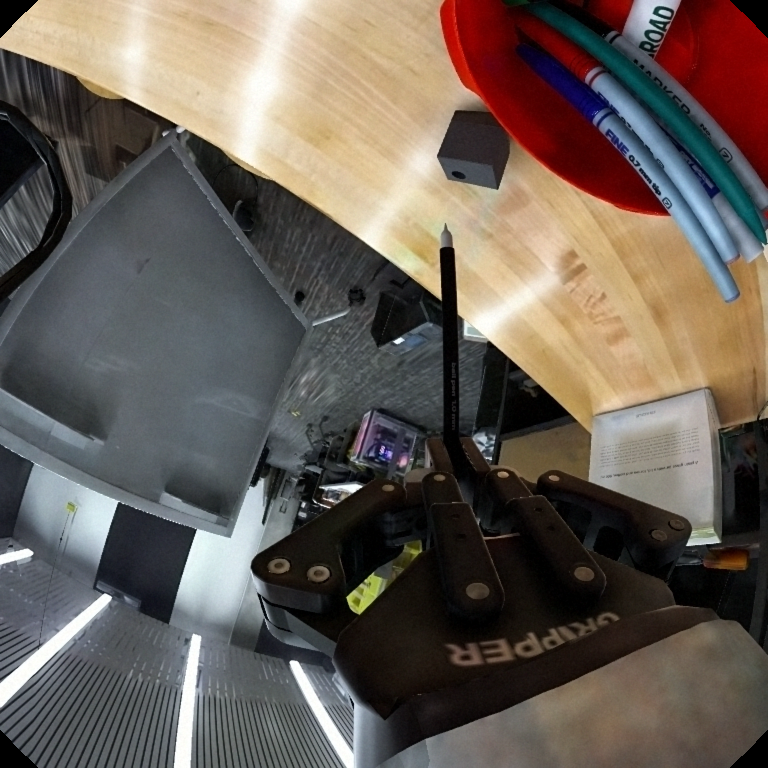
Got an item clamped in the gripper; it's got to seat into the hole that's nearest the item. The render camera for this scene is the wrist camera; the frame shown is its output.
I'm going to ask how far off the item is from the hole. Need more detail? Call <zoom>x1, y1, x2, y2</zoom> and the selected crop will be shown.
<zoom>380, 120, 540, 280</zoom>
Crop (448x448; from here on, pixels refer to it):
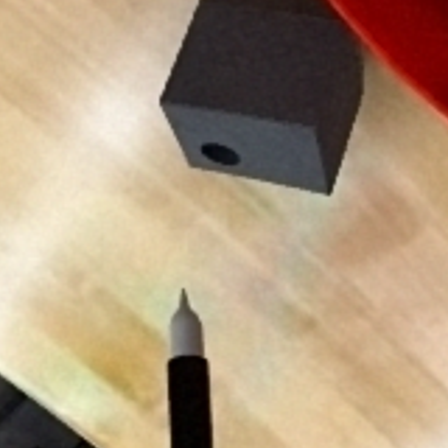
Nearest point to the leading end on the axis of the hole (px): (169, 293)
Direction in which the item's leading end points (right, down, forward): [0.00, -1.00, 0.05]
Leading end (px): (183, 289)
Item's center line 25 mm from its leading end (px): (190, 415)

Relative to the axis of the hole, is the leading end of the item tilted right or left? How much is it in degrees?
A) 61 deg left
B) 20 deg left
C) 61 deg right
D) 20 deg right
B

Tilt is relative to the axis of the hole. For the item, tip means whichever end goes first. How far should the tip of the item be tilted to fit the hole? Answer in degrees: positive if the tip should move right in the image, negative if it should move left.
+20°
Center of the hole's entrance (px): (220, 154)

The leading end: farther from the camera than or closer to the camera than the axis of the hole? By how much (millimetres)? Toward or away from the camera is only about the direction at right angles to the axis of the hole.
Closer, 5 mm

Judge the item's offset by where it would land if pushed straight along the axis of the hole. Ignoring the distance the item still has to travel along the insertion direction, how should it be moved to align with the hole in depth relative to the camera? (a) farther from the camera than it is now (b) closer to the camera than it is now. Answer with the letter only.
a
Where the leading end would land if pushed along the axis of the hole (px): (234, 147)

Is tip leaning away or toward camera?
away

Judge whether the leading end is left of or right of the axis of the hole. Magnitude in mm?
Right, 2 mm
